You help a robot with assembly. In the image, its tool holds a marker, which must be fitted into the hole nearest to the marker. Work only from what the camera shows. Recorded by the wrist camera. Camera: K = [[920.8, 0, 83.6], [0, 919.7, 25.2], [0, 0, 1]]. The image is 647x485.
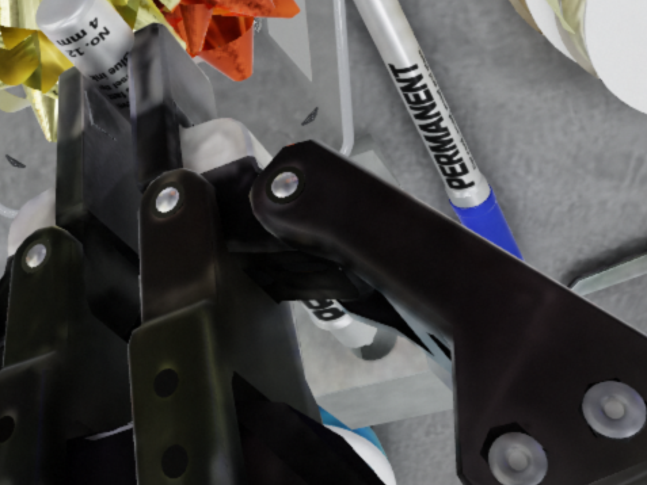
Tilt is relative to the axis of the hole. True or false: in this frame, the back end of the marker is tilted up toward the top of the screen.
True

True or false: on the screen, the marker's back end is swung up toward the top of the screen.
True

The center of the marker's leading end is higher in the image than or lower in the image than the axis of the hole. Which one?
lower

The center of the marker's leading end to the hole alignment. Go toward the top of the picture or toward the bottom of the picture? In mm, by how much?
3.7 mm up

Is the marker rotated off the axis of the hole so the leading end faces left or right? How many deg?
2° right

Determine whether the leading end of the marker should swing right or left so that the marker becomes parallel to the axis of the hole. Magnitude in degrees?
2° left
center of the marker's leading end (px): [369, 341]
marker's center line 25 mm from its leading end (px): [328, 295]
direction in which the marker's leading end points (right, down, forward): [0.57, 0.63, 0.53]
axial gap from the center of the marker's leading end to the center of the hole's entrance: 4.5 mm
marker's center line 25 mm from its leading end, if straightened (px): [332, 307]
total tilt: 7°
